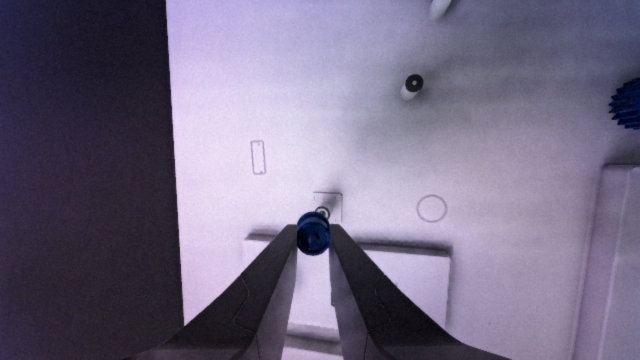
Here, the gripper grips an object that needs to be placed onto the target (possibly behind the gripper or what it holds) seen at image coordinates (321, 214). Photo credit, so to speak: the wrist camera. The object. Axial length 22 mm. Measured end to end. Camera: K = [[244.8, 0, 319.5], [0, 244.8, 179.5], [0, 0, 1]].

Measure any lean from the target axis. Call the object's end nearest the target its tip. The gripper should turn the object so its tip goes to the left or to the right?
So the tip goes to the right.
